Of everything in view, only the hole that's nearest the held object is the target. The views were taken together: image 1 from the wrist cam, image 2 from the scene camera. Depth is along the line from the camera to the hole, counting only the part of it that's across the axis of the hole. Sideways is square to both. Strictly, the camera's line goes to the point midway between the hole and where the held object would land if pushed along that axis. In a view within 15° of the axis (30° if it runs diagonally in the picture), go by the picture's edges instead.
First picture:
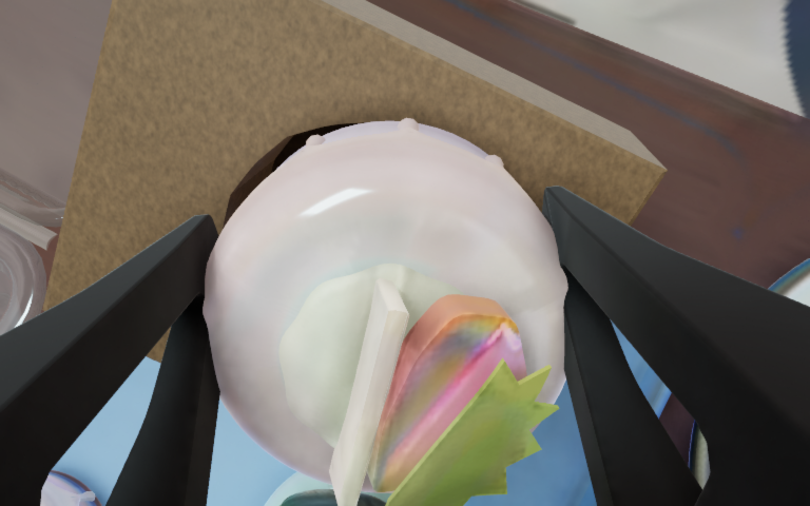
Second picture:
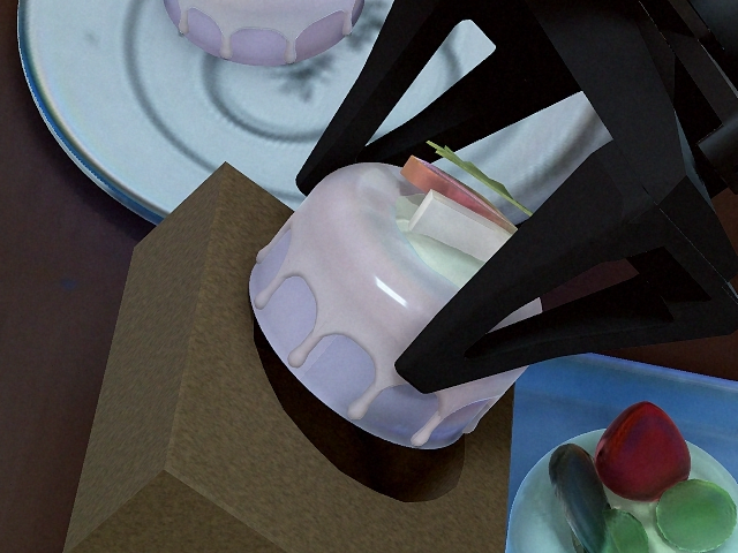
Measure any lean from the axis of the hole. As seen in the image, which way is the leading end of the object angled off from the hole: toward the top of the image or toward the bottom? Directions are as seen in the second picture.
bottom
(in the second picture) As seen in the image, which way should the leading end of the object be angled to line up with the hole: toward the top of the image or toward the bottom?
top
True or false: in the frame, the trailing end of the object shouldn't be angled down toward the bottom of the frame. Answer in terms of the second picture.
False
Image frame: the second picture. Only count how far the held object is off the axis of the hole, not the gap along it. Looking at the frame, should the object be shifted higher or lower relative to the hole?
Lower
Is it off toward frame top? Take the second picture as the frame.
Yes
